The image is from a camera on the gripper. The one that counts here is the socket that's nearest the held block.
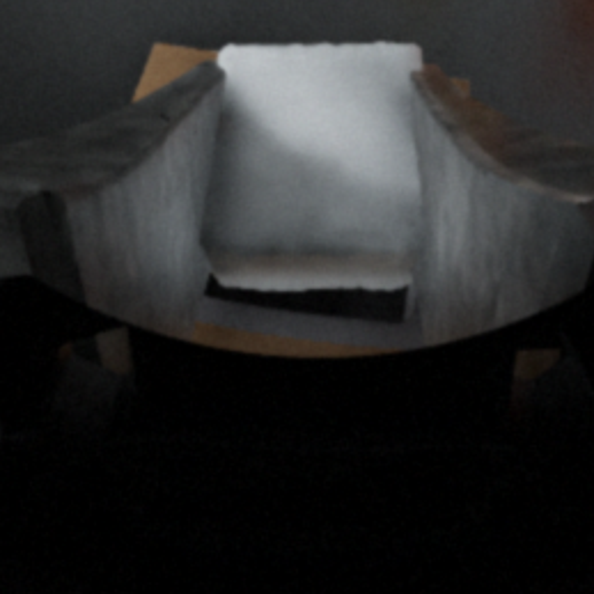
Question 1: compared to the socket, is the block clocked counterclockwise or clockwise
counterclockwise

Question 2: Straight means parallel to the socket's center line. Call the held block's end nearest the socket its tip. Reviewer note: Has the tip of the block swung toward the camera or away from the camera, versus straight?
The tip has swung 6° away from the camera.

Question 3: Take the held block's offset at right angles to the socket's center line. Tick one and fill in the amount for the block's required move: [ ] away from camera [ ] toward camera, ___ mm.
Toward camera, 1 mm
